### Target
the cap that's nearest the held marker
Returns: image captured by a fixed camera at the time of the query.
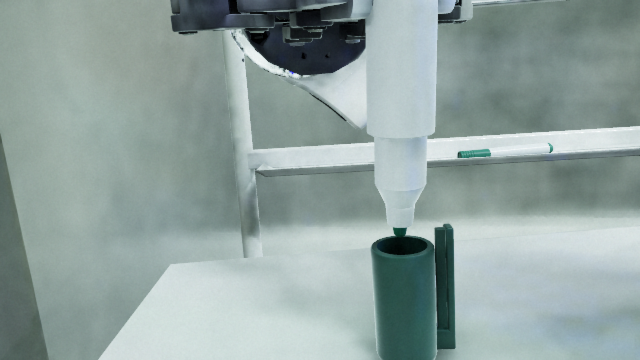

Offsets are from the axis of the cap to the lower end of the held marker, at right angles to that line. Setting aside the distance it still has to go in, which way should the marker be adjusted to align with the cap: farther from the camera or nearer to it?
Nearer
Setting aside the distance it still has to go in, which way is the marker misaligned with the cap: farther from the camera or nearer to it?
Farther
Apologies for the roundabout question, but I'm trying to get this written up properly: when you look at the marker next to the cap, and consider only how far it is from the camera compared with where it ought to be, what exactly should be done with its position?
Move it closer to the camera
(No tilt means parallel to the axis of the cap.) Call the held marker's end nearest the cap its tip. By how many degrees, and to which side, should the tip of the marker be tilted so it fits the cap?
2° to the right
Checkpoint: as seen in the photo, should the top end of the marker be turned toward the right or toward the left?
left
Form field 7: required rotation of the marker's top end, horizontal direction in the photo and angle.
Left, 2°
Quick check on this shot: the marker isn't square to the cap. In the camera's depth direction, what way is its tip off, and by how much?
Away from the camera, 5°
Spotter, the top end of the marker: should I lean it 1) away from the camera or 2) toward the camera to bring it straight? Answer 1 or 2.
1
